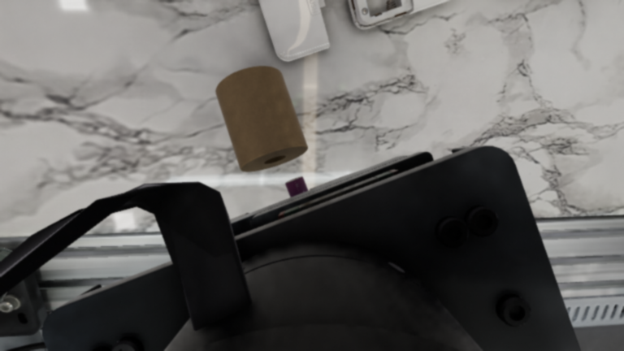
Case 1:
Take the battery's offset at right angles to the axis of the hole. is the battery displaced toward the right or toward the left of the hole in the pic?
toward the right

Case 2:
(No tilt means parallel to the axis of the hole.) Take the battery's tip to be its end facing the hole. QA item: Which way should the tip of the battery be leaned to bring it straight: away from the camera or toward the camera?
The tip should be leaned 11° away from the camera.
